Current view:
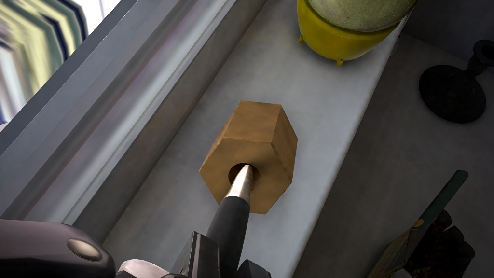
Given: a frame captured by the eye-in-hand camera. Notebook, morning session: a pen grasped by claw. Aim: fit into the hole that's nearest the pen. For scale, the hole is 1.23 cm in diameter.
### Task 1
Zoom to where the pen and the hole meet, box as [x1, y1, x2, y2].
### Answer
[200, 120, 300, 220]
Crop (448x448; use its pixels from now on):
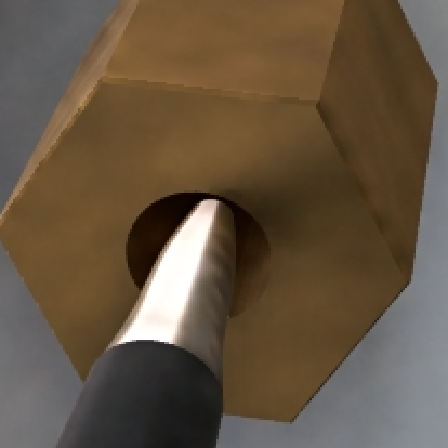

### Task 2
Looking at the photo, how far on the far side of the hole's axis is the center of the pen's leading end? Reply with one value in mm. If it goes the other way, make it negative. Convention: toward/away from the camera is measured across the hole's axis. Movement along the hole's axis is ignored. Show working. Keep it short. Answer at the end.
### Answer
Leading end at (213, 215), hole at (198, 257)
Gap along the axis ≈ 1.2 mm
Pushed straight in, it lands at (215, 209)
Its miss has a component of 51.8 px toward the camera
Scale that way ≈ 10.51 px/mm
Offset = 51.8 / 10.51 = 4.9 mm
So: -4.9

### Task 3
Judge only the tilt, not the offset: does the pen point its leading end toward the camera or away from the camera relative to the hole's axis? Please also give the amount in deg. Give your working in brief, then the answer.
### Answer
Leading end at (213, 215)
20 mm back along its center line: (165, 364)
If it were straight, that would be at (172, 342)
The difference has a component of 24.6 px away from the camera
At about 11.49 px/mm, that's 24.6 / 11.49 = 2.1 mm
Its rear end leans asin(2.1 / 20) = 6° that way, so its leading end points toward the camera
So: 6° toward
